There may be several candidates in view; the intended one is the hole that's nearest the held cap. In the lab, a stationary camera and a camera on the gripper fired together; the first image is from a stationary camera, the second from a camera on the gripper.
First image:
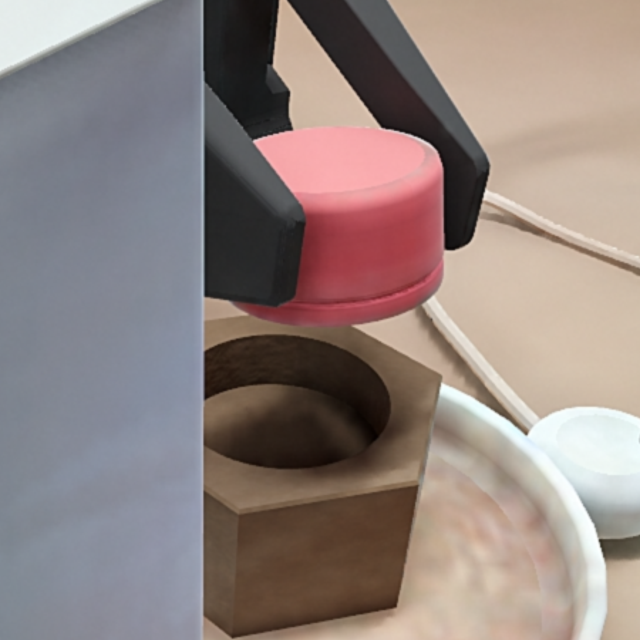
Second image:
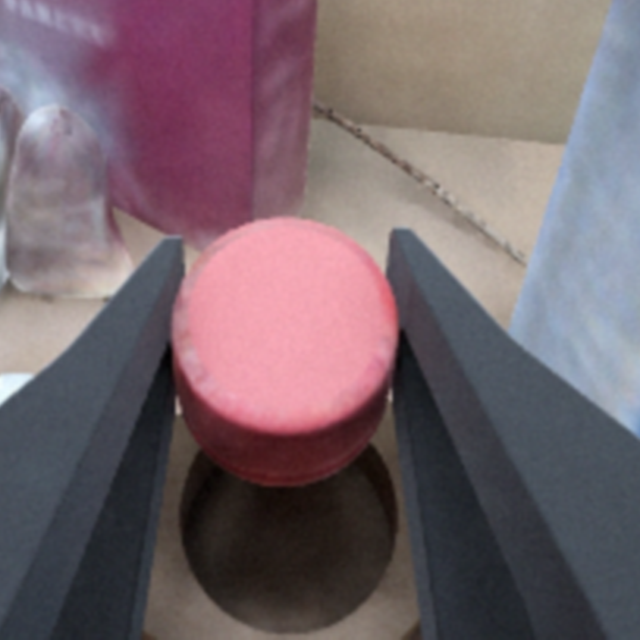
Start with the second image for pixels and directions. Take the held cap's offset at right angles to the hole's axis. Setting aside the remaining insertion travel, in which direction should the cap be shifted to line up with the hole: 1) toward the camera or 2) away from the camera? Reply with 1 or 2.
1

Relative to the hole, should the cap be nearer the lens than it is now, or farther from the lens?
Nearer

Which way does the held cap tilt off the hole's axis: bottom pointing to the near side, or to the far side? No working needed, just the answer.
far side

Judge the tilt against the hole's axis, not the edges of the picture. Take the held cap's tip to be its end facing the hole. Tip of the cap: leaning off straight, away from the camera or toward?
Away
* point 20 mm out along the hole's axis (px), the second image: (294, 431)
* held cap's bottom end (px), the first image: (330, 278)
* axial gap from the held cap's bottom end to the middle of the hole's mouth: 25 mm
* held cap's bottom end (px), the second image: (283, 369)
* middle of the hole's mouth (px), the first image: (281, 397)
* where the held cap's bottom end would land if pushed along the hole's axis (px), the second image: (278, 462)
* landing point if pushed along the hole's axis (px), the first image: (316, 413)
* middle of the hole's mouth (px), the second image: (289, 503)
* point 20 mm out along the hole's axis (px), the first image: (289, 292)

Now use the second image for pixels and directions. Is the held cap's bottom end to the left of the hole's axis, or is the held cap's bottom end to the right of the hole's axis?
left
